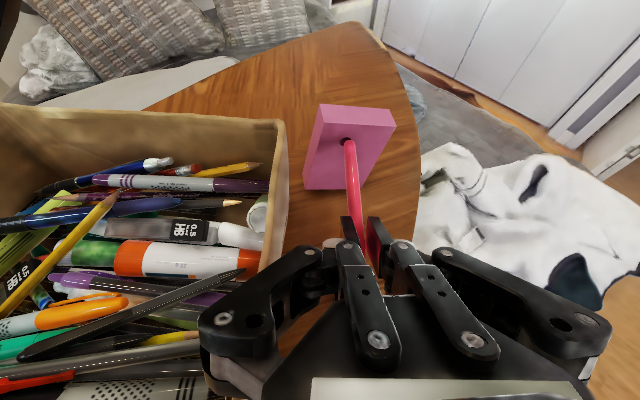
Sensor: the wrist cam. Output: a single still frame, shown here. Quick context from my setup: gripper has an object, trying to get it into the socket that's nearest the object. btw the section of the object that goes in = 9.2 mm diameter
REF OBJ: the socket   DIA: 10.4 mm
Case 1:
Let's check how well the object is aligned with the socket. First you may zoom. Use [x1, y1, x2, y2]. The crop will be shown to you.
[290, 90, 390, 190]
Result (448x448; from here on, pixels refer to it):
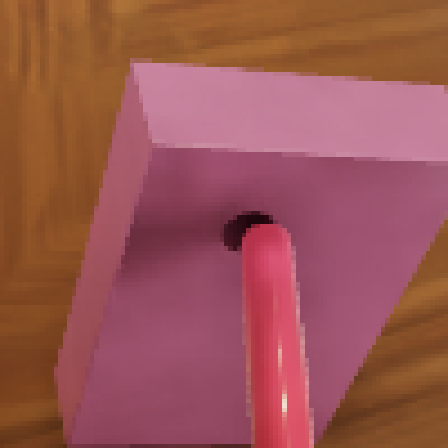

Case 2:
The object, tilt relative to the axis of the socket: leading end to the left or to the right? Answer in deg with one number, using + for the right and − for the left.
8.8

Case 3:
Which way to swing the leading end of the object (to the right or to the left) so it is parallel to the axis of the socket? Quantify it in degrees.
Left, 8.8 degrees

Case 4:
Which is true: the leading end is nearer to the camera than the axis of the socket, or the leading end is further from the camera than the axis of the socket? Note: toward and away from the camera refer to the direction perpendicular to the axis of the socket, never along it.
Nearer

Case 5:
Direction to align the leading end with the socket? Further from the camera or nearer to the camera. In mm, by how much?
Further, 6 mm

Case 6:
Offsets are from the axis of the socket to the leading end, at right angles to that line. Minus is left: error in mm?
3 mm

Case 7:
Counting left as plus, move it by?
3 mm
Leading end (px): x=265, y=234
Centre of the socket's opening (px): x=248, y=232
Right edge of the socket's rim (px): x=275, y=223
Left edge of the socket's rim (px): x=221, y=241
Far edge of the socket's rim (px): x=253, y=250
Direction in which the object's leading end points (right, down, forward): [0.00, -0.85, 0.52]
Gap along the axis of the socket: 7 mm
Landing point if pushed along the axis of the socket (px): x=256, y=205
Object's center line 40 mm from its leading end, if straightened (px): x=319, y=413
